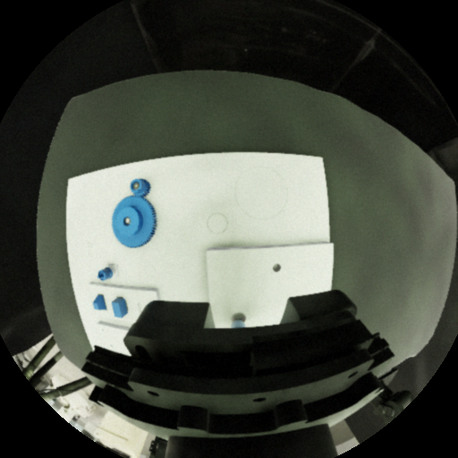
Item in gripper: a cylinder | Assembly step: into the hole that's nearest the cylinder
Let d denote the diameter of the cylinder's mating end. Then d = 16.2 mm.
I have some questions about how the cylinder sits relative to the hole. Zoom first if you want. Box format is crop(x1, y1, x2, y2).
crop(200, 260, 300, 360)
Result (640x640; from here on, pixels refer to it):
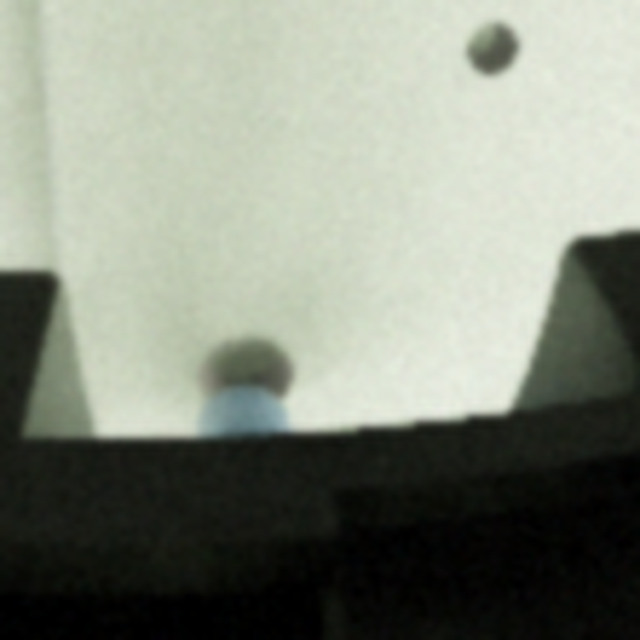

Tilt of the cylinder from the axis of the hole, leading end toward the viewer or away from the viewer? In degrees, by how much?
Unclear from this view: somewhere between 9° toward and 21° away. A closer look or another angle would help.

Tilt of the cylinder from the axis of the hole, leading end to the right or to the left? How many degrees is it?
Can't tell exactly from this view: somewhere between 13° left and 18° right. A closer look or another angle would help.

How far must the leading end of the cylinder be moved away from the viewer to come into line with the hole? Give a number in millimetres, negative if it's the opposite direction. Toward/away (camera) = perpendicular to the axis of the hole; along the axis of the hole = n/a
-1.8
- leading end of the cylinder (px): (243, 428)
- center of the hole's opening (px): (246, 377)
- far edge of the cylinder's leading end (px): (249, 471)
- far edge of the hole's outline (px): (251, 415)
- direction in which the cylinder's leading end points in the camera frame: [0.02, 0.26, 0.96]
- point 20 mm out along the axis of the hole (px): (254, 436)
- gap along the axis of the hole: 14.4 mm
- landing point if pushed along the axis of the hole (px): (237, 386)
